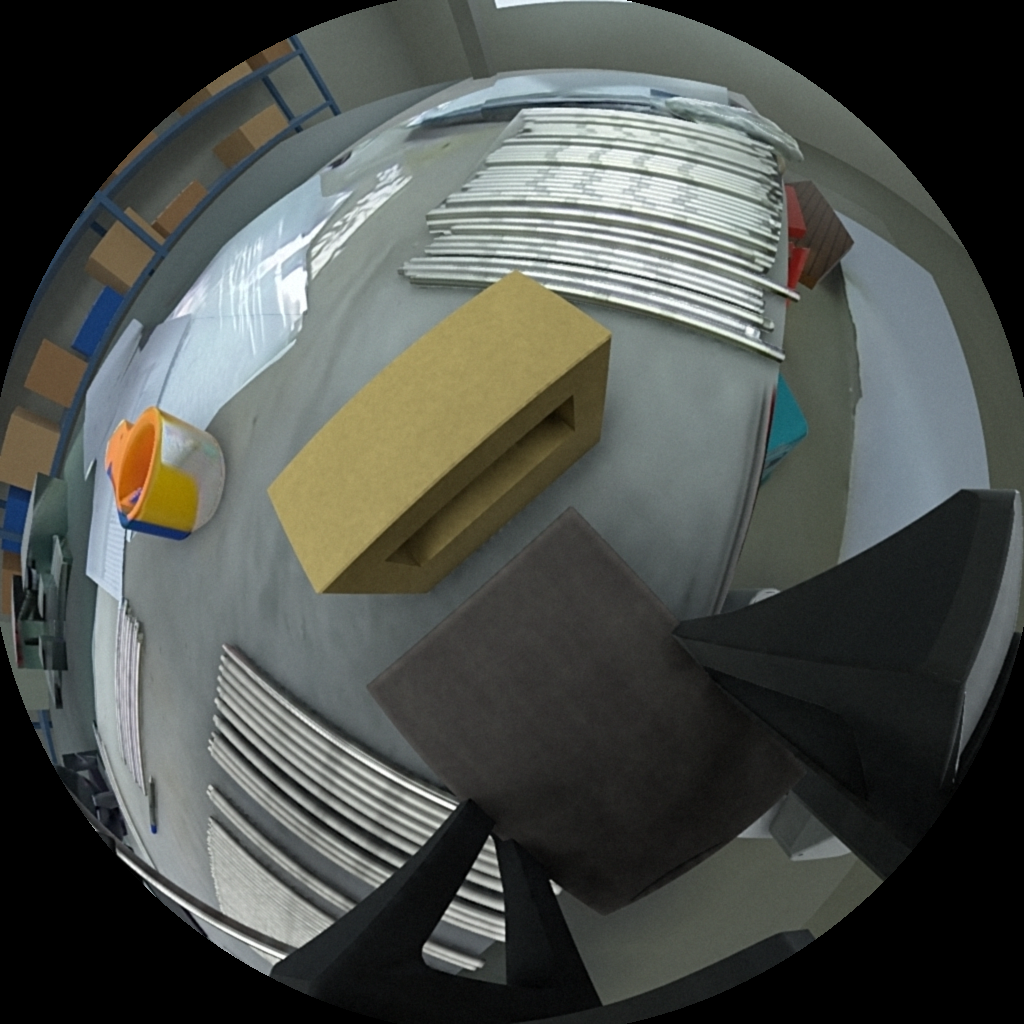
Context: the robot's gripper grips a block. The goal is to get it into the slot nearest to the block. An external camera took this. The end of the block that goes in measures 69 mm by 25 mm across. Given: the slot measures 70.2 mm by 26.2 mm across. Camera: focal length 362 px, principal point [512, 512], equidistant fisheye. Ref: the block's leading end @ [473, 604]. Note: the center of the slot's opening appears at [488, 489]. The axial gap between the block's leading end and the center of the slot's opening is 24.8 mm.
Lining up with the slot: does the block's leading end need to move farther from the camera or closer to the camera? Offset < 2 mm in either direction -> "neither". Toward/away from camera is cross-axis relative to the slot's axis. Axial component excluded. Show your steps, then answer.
Leading end at [473, 604], slot at [488, 489]
Gap along the axis ≈ 24.8 mm
Pushed straight in, it lands at [419, 534]
Its miss has a component of 9.0 px closer to the camera
Scale that way ≈ 1.27 px/mm
Offset = 9.0 / 1.27 = 7.1 mm
So: farther

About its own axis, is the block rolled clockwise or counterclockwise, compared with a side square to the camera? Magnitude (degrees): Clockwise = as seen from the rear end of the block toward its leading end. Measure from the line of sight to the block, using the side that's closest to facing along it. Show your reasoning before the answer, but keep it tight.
Across its leading end, its midline runs from [387, 677] to [572, 515]
Square to the camera, that would run from [374, 681] to [569, 523]
So it's rolled about 14° counterclockwise
So: 14 deg counterclockwise

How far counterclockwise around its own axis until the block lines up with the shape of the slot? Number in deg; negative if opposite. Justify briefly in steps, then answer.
Across its leading end, its midline runs from [387, 677] to [572, 515]
Matched to the slot, that would run from [387, 677] to [572, 515]
So it's rolled about 0°
So: 0

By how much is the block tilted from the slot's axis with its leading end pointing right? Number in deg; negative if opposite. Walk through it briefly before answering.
Leading end at [473, 604]
50 mm back along its center line: [599, 743]
If it were straight, that would be at [596, 744]
The difference has a component of 3.3 px right
At about 3.82 px/mm, that's 3.3 / 3.82 = 0.9 mm
Its rear end leans asin(0.9 / 50) = 1° that way, so its leading end points left
So: -1

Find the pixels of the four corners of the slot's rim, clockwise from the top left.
[383, 561], [573, 393], [575, 432], [421, 567]

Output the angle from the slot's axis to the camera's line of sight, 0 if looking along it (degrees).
69

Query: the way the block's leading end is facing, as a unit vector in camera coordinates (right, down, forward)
[-0.65, -0.71, 0.28]

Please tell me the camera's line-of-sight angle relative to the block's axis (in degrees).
81
